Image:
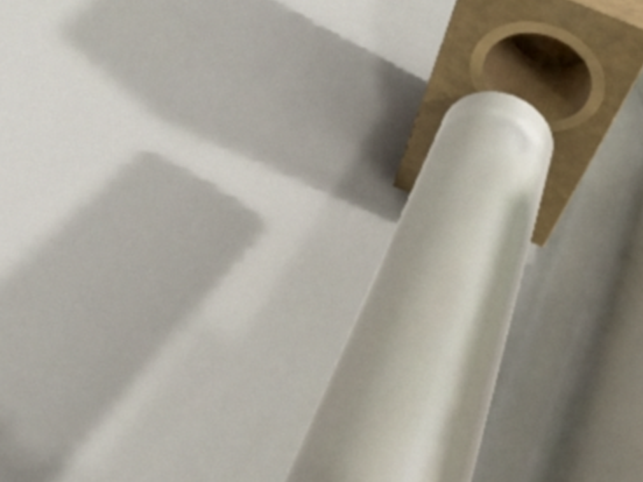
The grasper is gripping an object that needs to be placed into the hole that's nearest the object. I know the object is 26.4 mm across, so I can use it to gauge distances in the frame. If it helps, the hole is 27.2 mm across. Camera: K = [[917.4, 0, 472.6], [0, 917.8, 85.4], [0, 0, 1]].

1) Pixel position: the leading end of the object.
(496, 139)
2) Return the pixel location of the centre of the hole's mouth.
(536, 78)
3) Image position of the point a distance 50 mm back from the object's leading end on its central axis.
(445, 289)
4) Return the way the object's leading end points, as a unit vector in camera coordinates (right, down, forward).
[0.21, -0.51, 0.83]
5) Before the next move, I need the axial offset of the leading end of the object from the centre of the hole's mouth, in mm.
18.9 mm
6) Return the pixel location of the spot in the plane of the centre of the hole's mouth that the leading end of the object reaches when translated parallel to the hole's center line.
(515, 89)
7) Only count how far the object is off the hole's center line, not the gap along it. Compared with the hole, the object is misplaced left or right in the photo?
Left
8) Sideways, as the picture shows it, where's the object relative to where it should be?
Too far left
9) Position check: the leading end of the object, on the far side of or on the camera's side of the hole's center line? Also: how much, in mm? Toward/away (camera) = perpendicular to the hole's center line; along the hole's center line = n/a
Far side, 5.4 mm
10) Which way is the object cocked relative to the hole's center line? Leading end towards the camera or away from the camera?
Away
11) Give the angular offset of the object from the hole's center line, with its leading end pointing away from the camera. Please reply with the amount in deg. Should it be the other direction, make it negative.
+8
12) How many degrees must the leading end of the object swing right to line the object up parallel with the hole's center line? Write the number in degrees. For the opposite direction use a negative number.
+1
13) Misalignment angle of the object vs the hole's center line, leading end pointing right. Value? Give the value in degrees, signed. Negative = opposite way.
-1
